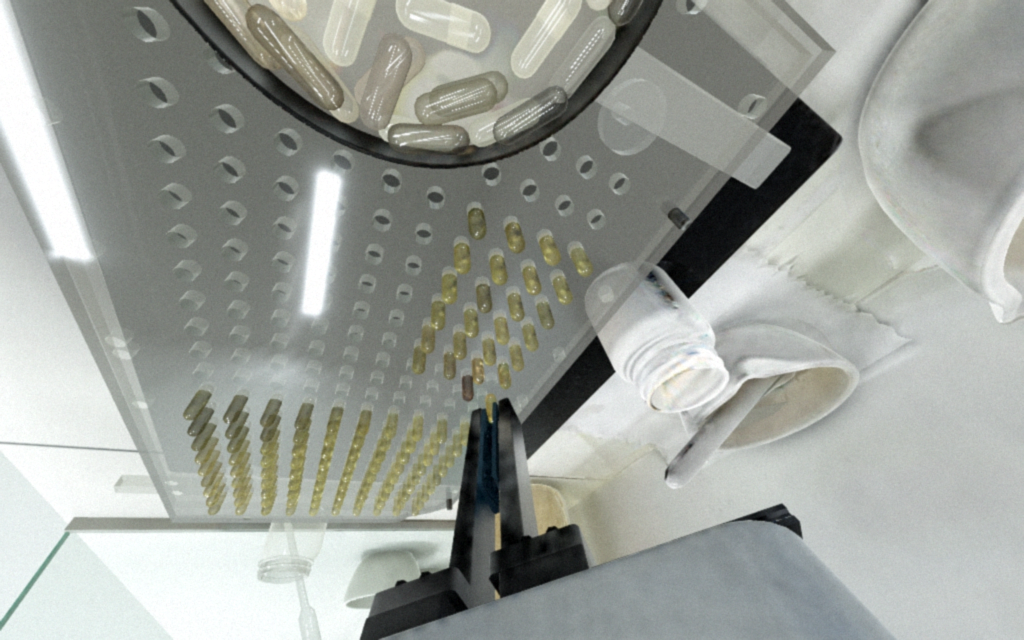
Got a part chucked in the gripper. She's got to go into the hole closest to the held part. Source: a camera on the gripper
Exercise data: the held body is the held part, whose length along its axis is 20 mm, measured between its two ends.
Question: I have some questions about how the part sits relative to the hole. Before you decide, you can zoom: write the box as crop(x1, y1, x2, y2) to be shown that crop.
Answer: crop(450, 340, 550, 440)
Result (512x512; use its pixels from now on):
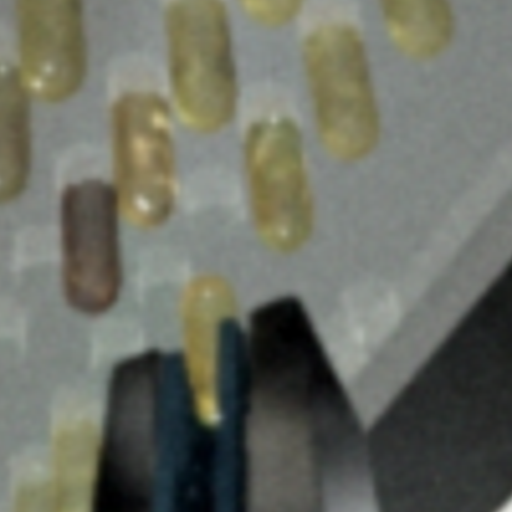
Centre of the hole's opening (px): (216, 220)
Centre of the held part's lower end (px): (205, 281)
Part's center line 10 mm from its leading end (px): (214, 350)
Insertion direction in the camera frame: [-0.14, -0.68, 0.72]
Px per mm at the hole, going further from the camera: 5.3
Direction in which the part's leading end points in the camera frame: [-0.15, -0.55, 0.82]
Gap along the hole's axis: 6.4 mm
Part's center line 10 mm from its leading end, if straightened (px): (213, 359)
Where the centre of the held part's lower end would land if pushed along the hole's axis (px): (200, 235)
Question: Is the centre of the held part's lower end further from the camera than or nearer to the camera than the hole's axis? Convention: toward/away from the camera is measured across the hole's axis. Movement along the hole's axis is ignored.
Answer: Further
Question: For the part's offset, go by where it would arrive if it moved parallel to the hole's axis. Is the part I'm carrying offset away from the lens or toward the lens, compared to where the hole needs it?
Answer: It's offset away from the lens.
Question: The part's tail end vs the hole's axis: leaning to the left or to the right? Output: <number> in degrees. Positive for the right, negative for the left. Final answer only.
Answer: +1
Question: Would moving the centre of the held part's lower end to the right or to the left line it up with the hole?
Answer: Right
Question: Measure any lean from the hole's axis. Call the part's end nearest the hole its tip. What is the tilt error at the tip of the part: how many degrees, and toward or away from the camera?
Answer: 9° away from the camera
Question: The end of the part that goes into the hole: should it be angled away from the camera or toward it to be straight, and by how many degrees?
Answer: Toward the camera, 9°
